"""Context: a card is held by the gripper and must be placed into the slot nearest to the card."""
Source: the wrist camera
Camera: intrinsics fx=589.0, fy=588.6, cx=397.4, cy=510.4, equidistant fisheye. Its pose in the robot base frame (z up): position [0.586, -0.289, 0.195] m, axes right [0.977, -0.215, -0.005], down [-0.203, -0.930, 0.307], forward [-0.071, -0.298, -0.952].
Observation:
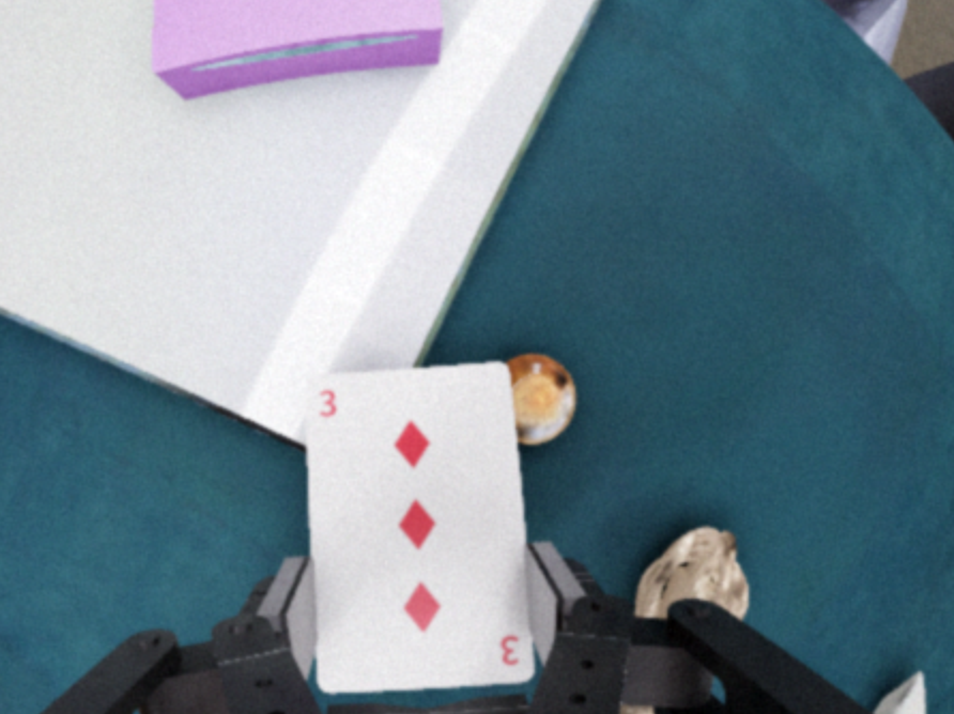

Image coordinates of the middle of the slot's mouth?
[302, 50]
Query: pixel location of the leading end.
[406, 368]
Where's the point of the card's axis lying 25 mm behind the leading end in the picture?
[412, 454]
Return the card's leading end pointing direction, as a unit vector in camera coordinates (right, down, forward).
[-0.06, -0.99, 0.14]
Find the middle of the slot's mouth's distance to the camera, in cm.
19.2 cm
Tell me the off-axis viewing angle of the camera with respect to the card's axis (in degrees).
68.4
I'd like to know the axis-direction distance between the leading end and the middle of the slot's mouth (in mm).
100
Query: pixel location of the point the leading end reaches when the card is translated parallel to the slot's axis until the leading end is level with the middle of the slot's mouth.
[379, 38]
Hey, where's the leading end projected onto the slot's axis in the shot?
[328, 374]
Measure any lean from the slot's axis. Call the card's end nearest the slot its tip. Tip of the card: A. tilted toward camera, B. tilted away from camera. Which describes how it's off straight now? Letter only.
B
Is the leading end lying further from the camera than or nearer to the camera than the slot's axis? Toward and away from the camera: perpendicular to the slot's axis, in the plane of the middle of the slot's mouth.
nearer
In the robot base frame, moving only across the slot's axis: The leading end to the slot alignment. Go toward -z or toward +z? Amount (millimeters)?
3 mm -z
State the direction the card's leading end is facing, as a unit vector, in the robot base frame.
[0.14, 0.89, -0.43]
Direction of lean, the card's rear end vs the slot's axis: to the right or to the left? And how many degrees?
2.2 degrees left
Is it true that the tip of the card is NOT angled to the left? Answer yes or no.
yes
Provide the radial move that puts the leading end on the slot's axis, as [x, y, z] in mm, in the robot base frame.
[-22.3, 3.1, -2.6]
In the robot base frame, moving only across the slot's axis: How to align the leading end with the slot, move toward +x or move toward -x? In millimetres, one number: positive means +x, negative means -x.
-22
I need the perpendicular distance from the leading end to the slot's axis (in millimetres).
23
